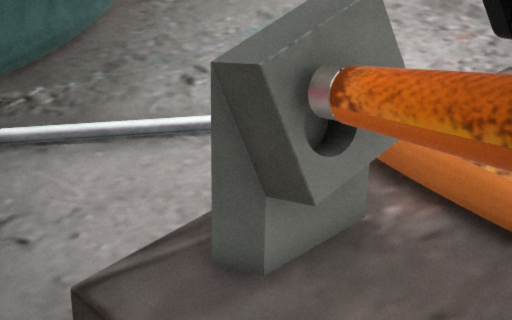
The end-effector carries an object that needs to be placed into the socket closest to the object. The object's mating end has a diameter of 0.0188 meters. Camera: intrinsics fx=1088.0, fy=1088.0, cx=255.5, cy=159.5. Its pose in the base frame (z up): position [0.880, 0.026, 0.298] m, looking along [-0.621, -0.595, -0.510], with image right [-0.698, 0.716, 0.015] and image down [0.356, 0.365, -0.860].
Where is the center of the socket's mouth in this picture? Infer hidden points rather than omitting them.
(331, 120)

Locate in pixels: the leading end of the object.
(323, 90)

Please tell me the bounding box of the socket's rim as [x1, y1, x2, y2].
[303, 84, 358, 156]

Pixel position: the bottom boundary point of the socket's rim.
(328, 157)

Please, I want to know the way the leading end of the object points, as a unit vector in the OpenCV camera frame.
[-0.67, -0.17, 0.72]

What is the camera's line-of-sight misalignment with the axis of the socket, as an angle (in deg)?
42°

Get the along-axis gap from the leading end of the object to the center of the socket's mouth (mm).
5.4 mm

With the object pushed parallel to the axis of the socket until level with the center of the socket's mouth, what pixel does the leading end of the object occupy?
(312, 89)

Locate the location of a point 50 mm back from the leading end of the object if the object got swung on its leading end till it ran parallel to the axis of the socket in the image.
(441, 98)

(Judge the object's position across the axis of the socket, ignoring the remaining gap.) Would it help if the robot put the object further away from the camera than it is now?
Yes

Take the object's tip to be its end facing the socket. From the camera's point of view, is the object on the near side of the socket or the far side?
The near side.

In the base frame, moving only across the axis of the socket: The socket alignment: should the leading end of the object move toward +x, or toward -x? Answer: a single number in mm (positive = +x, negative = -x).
-4.9

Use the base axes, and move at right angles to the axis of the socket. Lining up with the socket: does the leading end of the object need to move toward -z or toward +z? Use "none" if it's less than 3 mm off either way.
-z

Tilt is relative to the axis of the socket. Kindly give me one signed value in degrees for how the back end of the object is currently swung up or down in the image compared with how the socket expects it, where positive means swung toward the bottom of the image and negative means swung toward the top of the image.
+4°

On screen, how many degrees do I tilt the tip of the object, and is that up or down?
4°, down

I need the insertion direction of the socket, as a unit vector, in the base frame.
[-0.09, -0.94, -0.32]

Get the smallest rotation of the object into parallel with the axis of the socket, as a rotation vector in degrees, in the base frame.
[6, 1, -3]

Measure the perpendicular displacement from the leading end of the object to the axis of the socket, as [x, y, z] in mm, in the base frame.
[-4.9, 4.5, -11.7]

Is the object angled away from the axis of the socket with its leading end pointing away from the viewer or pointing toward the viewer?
Toward

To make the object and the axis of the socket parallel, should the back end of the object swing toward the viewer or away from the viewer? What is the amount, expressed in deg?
Toward, 5°
